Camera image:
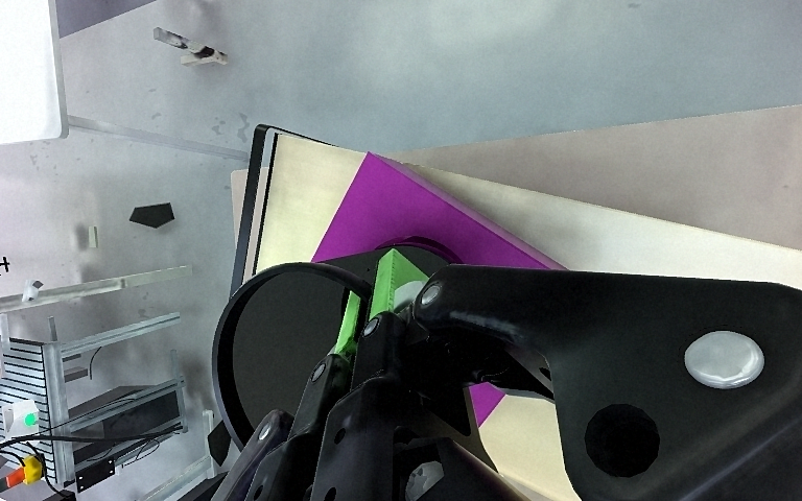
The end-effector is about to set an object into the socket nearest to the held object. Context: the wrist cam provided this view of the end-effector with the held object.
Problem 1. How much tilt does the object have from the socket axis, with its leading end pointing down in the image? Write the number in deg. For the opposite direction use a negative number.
0

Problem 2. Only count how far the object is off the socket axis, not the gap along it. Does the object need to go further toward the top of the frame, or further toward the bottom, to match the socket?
Further toward the top

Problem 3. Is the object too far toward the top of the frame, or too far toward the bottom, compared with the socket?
Too far toward the bottom

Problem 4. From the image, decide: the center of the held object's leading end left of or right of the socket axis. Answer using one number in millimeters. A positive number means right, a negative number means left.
6.2

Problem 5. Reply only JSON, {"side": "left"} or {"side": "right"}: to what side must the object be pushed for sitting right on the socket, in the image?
{"side": "left"}
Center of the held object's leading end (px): (410, 314)
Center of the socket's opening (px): (411, 303)
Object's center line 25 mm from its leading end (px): (393, 326)
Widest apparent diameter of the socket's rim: 136 px
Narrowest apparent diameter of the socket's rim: 123 px
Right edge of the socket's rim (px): (479, 309)
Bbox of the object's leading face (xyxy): [347, 242, 483, 385]
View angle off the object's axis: 25°
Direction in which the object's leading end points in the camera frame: [0.38, -0.08, 0.92]
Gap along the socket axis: 17.7 mm
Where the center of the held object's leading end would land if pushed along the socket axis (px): (421, 307)
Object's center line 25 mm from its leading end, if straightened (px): (392, 326)
